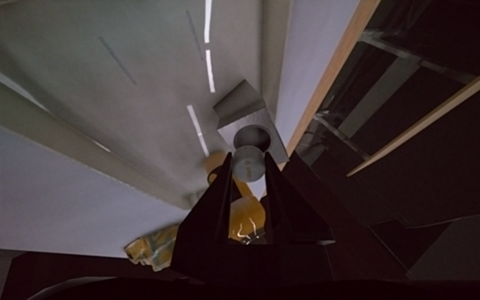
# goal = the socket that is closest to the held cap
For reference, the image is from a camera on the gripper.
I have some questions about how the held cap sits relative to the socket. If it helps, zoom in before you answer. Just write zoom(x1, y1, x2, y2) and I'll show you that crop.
zoom(210, 100, 310, 200)
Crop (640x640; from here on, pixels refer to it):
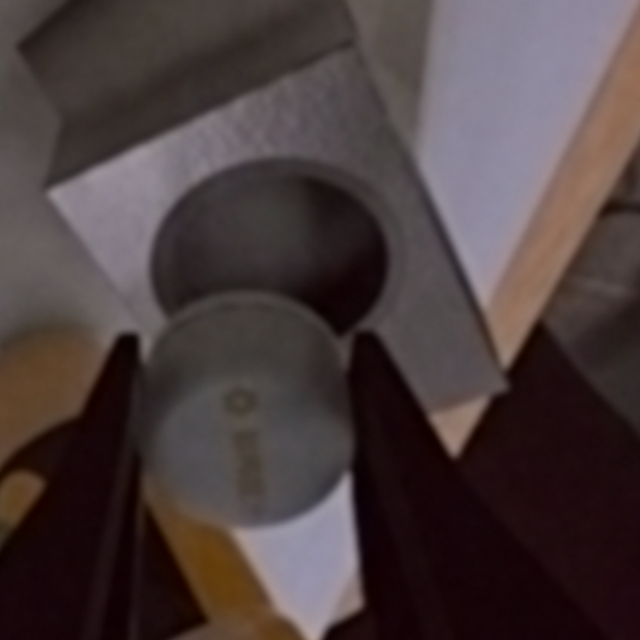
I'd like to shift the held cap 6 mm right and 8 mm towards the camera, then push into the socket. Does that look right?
No. Tilt the held cap's tail end 5.5 deg away from the camera, pivoting on its leading end. Then make that move, and slide it straight in.
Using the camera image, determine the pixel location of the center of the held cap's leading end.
(243, 375)
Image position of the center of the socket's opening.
(277, 271)
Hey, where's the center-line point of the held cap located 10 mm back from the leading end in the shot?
(245, 415)
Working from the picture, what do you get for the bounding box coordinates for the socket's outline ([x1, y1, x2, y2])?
[166, 173, 389, 356]
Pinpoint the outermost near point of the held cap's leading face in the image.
(237, 289)
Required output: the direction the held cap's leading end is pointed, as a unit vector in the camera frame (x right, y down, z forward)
[0.01, -0.54, 0.84]
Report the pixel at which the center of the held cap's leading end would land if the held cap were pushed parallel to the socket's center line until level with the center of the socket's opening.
(241, 310)
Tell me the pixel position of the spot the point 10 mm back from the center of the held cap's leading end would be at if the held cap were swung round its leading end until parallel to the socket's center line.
(244, 420)
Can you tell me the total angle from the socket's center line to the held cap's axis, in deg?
5.6
